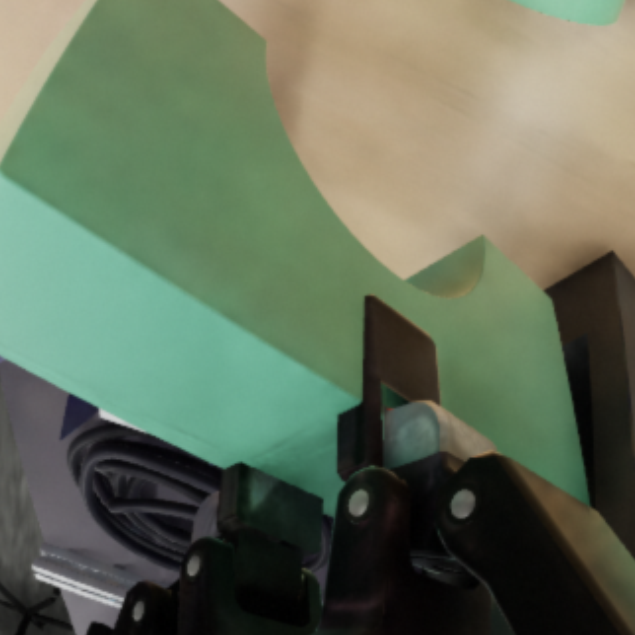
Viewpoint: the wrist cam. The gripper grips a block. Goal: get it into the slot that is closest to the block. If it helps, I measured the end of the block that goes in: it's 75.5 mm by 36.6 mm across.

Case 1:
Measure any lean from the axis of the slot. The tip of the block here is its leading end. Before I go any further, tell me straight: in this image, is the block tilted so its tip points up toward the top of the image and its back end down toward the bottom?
Yes
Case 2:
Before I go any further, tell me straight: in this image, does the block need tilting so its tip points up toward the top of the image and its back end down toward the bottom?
No
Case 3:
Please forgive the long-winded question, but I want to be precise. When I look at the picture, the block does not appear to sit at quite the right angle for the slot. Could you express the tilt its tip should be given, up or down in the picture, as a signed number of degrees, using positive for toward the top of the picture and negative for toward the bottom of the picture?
-5°
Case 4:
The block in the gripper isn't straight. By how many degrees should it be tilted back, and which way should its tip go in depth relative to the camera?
14°, tip toward the camera
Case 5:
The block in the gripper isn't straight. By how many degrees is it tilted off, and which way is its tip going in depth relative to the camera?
14°, tip away from the camera
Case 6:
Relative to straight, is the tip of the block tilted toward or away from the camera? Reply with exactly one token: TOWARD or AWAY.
AWAY
